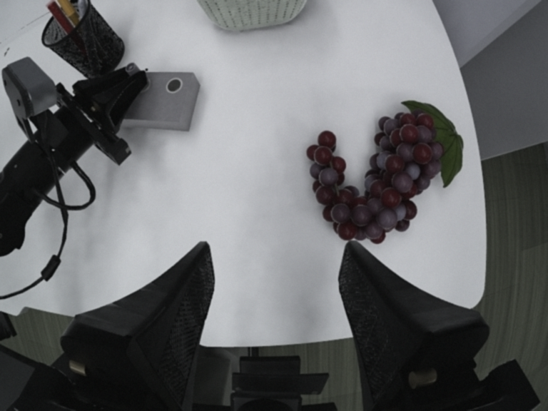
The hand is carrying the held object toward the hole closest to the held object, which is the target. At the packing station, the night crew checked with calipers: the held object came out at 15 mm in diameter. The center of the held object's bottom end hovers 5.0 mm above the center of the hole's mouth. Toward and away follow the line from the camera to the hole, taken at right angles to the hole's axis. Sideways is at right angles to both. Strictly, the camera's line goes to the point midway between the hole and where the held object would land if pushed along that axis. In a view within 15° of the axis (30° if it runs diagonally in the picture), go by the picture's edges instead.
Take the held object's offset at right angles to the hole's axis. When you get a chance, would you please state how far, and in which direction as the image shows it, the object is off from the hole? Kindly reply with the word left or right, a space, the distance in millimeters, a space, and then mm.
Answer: right 2.4 mm
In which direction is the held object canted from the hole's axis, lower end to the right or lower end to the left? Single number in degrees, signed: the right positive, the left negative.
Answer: -2
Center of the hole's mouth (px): (143, 85)
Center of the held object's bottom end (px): (142, 82)
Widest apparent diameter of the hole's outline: 14 px
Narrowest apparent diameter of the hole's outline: 10 px
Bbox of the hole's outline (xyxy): [137, 79, 149, 91]
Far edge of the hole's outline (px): (139, 81)
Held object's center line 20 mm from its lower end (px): (136, 74)
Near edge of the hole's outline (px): (146, 88)
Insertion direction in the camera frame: [-0.01, 0.05, 1.00]
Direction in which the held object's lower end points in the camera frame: [-0.03, 0.06, 1.00]
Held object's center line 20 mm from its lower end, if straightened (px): (135, 74)
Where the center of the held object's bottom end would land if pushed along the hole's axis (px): (144, 83)
